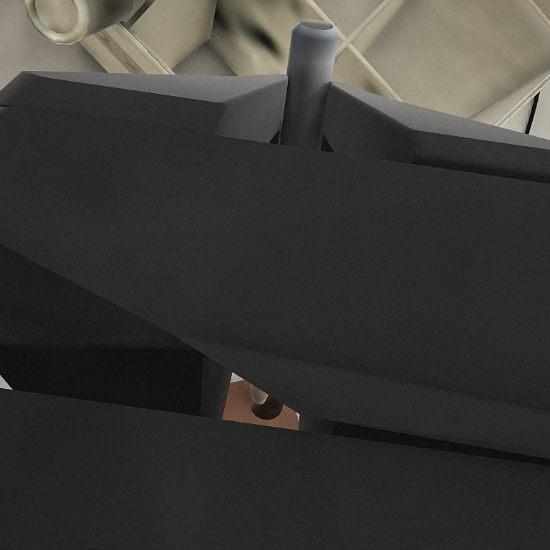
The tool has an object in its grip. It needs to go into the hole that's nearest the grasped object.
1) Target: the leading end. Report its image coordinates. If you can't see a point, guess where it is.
(258, 399)
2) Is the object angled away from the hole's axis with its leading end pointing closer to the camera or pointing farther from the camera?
Closer
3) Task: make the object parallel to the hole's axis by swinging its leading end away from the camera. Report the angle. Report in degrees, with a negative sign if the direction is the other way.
5
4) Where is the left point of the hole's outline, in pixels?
(250, 401)
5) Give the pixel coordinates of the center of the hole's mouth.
(266, 404)
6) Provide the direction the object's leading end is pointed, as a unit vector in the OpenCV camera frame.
[-0.11, 0.73, 0.67]
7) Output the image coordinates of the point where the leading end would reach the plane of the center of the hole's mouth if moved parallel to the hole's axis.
(258, 403)
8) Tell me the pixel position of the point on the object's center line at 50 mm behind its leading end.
(272, 310)
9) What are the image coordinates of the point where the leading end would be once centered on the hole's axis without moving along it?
(267, 400)
